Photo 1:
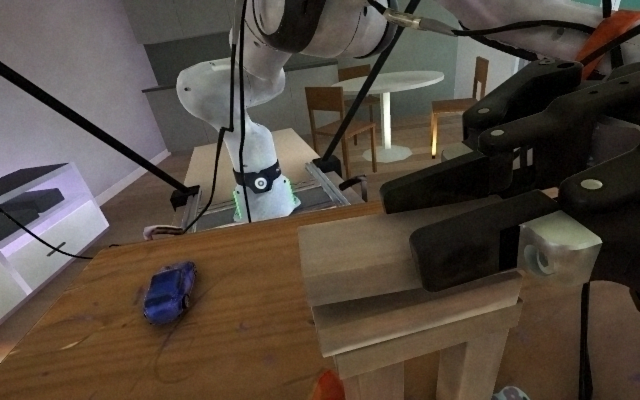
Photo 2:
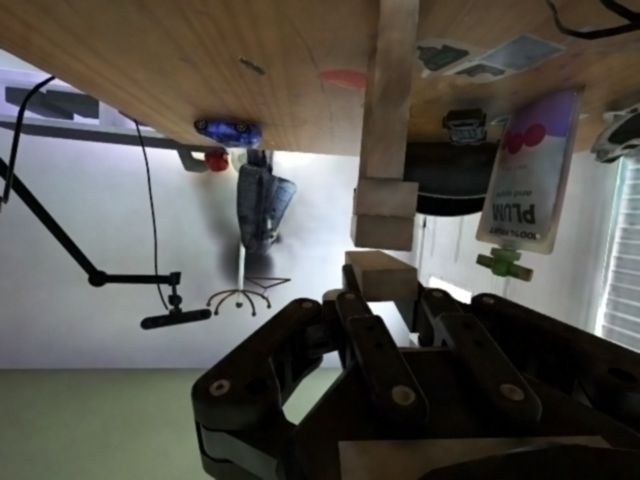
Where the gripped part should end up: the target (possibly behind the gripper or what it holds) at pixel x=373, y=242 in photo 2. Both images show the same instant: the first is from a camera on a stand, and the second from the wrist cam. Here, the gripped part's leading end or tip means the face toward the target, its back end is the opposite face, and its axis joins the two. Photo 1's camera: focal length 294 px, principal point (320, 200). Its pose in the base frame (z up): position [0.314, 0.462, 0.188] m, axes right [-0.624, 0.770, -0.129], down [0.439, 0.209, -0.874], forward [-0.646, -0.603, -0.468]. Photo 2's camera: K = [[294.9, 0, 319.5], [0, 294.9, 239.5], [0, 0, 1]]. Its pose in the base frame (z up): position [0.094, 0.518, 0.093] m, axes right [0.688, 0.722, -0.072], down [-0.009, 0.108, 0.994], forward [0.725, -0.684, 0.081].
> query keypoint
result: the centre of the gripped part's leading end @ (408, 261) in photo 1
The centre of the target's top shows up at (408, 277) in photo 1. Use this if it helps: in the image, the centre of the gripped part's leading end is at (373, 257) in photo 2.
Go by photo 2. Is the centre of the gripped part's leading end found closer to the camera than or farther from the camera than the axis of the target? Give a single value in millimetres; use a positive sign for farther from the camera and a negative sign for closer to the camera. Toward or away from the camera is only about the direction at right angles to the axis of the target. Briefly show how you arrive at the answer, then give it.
Photo 2: leading end at (373, 257), target at (373, 242)
Photo 1: leading end at (408, 261), target at (408, 277)
Let g be the gap along the axis, d the offset away from photo 2's camera, and s the offset to the right in photo 2
s ≈ 0.4 mm
In photo 2 it looks 8.4 mm out along the axis: 1.0 g - 0.08 d = 8.4
In photo 1 it looks -0.1 mm across the axis (right is positive): -0.83 d + 0.55 s = -0.1
Solving: g = 8.4 mm, d = 0.4 mm
So: 0.4
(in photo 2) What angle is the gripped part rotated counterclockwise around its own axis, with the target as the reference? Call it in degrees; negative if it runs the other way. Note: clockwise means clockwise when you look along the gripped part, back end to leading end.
-5
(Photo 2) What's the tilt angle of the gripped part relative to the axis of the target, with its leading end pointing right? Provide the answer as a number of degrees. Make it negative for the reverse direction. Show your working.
Leading end at (373, 257)
10 mm back along its center line: (373, 275)
If it were straight, that would be at (371, 275)
The difference has a component of 1.9 px right
At about 1.79 px/mm, that's 1.9 / 1.79 = 1.1 mm
Its back end leans asin(1.1 / 10) = 6° that way, so its leading end points left
So: -6
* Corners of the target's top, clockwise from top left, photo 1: (304, 279), (478, 236), (526, 276), (316, 332)
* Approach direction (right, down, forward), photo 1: [0.13, 0.87, 0.47]
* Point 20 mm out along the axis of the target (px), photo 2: (370, 277)
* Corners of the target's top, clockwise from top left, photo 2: (349, 236), (386, 239), (413, 252), (353, 247)
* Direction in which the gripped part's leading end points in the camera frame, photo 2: [-0.03, -1.00, -0.07]
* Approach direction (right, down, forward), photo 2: [0.07, -0.99, -0.08]
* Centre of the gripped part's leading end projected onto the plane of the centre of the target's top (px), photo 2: (374, 242)
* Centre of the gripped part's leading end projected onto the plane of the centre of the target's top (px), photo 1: (408, 278)
